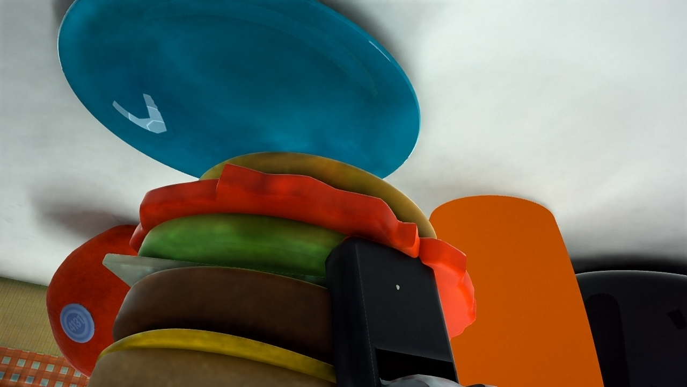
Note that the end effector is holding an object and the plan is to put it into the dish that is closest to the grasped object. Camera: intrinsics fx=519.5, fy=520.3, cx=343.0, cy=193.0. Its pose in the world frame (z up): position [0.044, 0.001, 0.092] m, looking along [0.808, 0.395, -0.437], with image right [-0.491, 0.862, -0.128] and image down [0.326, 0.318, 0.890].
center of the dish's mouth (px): (245, 117)
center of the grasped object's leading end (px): (316, 226)
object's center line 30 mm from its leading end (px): (285, 339)
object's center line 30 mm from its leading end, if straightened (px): (296, 347)
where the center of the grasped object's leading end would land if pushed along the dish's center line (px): (333, 124)
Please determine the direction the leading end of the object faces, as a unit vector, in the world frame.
[0.12, 0.15, -0.98]
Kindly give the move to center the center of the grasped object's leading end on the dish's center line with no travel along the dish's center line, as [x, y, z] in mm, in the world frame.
[13.4, -21.1, 0.0]
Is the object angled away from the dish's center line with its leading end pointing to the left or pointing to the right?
right
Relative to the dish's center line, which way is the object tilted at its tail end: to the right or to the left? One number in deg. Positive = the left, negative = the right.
6
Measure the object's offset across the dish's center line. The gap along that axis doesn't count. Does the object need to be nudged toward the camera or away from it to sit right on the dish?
Away from it
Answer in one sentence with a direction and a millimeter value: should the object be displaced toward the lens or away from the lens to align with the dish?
It should be displaced 6.3 mm away from the lens.
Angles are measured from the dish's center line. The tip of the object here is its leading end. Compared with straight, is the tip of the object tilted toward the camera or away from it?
The tip is tilted 9° away from the camera.
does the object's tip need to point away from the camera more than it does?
no
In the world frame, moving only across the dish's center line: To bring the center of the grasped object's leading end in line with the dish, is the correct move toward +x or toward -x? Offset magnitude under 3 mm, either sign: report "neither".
+x
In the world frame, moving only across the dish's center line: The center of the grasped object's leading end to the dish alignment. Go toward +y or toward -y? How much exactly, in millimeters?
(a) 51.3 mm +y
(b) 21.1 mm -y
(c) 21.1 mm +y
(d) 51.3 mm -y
b
